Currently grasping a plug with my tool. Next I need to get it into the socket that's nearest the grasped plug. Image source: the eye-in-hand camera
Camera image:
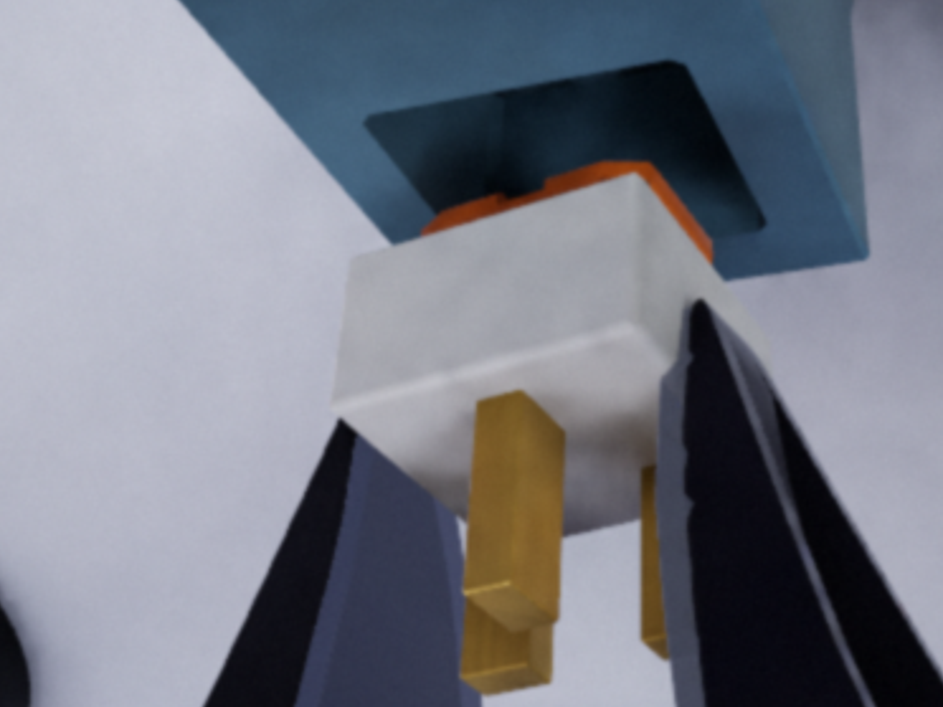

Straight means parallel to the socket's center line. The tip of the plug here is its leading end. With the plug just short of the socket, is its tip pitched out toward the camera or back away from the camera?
Back away from the camera

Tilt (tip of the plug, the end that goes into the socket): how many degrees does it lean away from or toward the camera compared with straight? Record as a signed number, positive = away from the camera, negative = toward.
6°

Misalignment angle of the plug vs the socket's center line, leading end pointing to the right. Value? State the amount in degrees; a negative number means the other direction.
0

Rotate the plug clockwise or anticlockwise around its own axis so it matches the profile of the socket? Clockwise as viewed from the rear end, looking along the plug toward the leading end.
clockwise

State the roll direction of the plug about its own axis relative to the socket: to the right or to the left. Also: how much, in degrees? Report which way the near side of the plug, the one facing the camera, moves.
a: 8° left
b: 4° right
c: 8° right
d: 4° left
a

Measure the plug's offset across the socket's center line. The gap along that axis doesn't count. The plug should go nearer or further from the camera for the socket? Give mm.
Nearer, 3.4 mm.

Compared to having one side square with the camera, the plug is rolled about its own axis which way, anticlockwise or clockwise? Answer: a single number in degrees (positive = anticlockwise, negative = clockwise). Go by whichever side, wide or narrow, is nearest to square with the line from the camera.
29
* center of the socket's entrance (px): (573, 176)
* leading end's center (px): (567, 233)
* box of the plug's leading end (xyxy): [406, 142, 724, 313]
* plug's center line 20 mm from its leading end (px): (559, 444)
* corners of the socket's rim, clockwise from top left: (356, 117), (682, 57), (770, 229), (483, 274)
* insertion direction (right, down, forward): [0.01, -0.83, 0.56]
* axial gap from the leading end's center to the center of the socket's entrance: 3.5 mm
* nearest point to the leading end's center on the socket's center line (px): (572, 212)
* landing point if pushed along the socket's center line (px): (568, 197)
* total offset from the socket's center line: 3.4 mm
